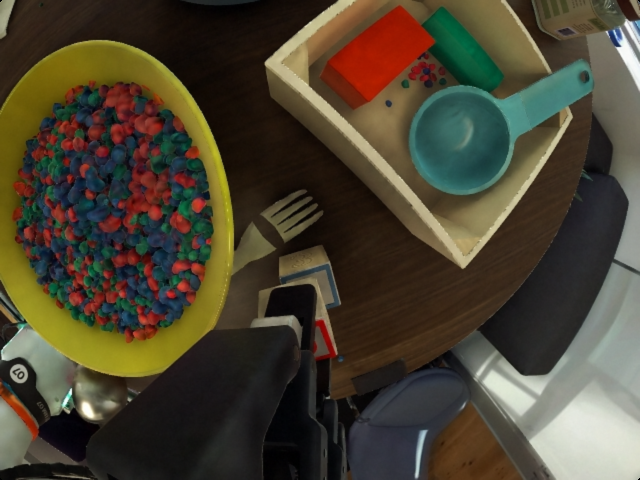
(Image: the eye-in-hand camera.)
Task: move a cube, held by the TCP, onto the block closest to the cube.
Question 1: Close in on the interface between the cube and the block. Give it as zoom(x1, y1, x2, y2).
zoom(210, 210, 360, 360)
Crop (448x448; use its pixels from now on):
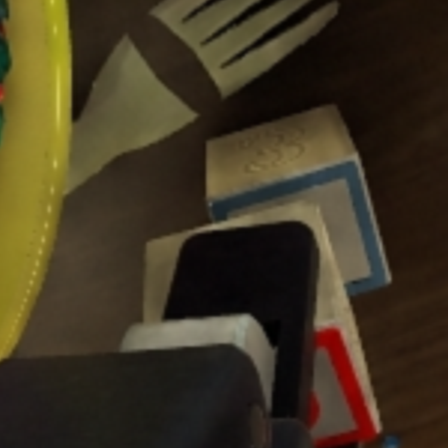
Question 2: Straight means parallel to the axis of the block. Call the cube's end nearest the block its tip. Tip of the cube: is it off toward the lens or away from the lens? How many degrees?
Toward the lens, 12°
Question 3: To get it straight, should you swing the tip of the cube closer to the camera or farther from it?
farther
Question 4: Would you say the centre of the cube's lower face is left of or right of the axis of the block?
left
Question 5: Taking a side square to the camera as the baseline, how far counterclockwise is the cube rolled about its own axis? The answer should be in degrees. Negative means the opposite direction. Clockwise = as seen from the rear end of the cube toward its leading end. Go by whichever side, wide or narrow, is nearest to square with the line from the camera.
+12
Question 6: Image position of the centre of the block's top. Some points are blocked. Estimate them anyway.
[302, 246]
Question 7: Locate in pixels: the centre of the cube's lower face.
[253, 279]
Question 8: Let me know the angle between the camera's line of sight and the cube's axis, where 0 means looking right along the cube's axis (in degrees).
43°
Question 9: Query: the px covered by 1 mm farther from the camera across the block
4.5
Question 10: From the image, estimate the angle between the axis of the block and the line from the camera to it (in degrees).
30°
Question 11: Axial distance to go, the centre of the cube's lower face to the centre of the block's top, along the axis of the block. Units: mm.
10 mm
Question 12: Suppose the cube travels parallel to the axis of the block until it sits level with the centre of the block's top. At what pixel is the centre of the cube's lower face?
[250, 251]
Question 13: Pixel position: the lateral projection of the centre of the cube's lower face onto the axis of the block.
[308, 273]
